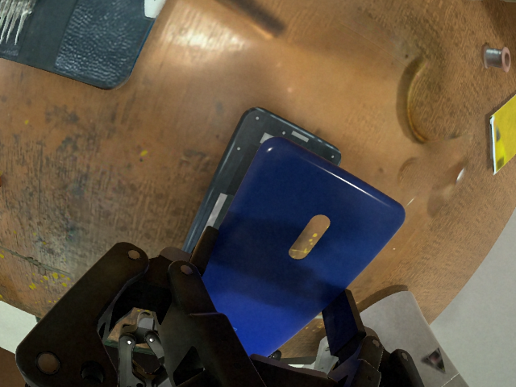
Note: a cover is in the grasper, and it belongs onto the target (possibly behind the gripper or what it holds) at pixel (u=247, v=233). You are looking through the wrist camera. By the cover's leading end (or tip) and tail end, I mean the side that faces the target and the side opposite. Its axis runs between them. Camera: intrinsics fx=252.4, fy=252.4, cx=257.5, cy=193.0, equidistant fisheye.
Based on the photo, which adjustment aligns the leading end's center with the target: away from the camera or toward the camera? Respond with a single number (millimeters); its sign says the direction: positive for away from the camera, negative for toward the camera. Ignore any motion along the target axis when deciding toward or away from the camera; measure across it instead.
-3.2

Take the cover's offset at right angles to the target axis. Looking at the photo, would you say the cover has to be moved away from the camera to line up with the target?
No

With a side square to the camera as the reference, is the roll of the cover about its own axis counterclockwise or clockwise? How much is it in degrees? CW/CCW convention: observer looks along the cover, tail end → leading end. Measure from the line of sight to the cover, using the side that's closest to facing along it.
clockwise, 21 deg

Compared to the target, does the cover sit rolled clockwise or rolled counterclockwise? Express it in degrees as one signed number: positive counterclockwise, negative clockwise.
1

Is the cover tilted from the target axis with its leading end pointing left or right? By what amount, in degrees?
right, 19 deg

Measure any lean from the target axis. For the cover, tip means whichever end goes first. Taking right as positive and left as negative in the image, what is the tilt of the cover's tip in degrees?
19°

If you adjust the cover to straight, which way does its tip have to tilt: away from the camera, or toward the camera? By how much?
Toward the camera, 7 degrees

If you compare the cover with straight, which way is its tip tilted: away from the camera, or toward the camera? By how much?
Away from the camera, 7 degrees
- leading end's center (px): [263, 291]
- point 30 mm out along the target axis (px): [256, 260]
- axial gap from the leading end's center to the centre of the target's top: 53.8 mm
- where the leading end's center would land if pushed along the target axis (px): [245, 237]
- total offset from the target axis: 4.0 mm
